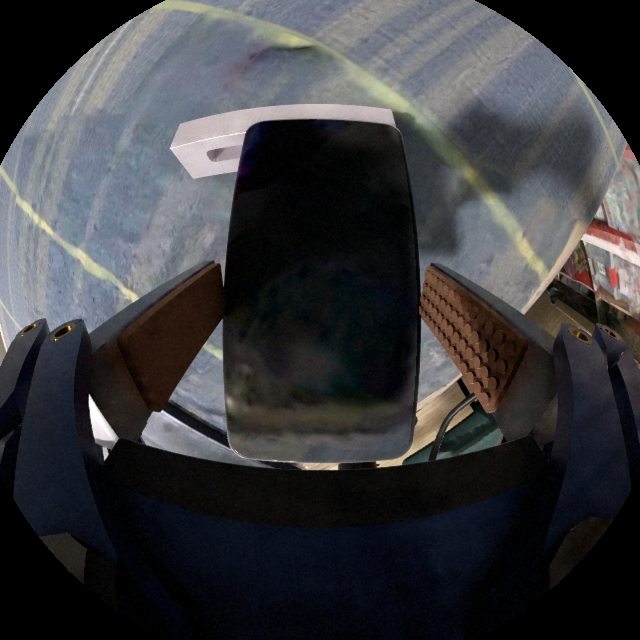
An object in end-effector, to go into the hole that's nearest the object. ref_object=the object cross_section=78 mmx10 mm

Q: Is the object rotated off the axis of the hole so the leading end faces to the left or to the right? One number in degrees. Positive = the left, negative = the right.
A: 0
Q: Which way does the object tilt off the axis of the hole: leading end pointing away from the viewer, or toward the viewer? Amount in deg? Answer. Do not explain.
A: Toward, 2 deg
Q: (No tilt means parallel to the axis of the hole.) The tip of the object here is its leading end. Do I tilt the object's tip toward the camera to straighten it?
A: No.
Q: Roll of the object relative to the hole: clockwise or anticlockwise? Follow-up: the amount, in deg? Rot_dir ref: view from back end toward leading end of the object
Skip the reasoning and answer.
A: 0 deg
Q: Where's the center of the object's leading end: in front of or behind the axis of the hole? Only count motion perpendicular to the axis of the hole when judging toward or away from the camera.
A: In front
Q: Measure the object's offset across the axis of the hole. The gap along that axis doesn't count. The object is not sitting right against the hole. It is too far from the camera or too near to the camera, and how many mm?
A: Too near to the camera, by 26.1 mm.
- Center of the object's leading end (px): (324, 122)
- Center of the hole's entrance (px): (270, 148)
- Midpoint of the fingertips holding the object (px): (322, 277)
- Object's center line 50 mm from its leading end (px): (323, 202)
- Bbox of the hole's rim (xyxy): [206, 139, 339, 161]
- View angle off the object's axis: 43 deg
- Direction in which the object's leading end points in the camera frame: [0.01, -1.00, 0.02]
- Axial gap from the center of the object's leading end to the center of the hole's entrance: 3.1 mm
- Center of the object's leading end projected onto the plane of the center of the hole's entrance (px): (324, 119)
